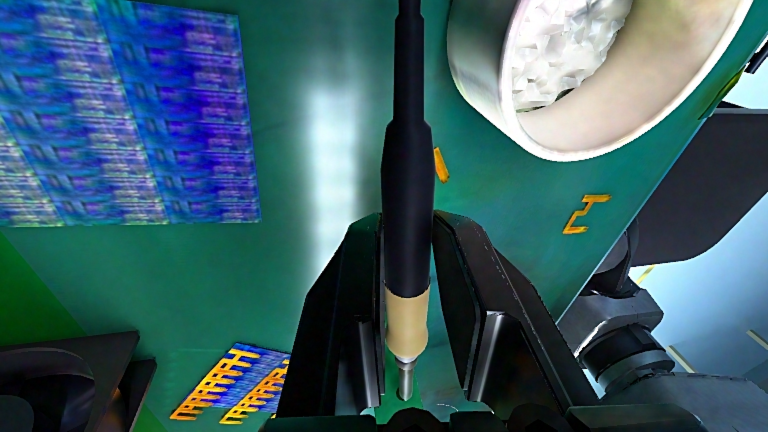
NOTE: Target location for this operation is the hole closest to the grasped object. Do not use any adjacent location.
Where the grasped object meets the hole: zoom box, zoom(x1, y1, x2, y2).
zoom(380, 332, 480, 432)
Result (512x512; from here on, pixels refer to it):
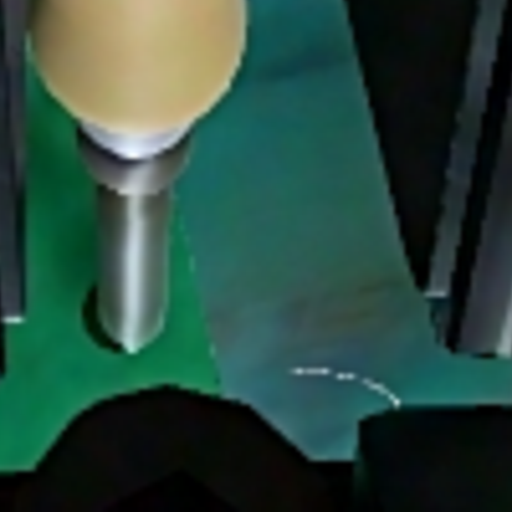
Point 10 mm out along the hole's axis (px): (116, 278)
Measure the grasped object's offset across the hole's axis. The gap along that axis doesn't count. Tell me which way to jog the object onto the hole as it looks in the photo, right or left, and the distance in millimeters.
Left, 1.8 millimeters
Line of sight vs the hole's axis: 22°
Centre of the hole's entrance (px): (117, 313)
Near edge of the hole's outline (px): (116, 351)
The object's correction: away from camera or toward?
Away from the camera.
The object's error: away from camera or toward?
Toward the camera.
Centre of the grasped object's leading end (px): (131, 347)
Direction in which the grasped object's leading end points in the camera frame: [0.04, 0.76, 0.65]
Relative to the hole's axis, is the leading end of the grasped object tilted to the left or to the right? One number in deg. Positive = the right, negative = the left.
0
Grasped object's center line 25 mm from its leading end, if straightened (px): (132, 256)
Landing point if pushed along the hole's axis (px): (131, 353)
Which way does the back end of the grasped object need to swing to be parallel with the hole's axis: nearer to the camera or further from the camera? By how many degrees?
2° further
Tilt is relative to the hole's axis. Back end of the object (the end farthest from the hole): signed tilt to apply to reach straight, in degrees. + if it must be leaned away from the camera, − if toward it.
2°
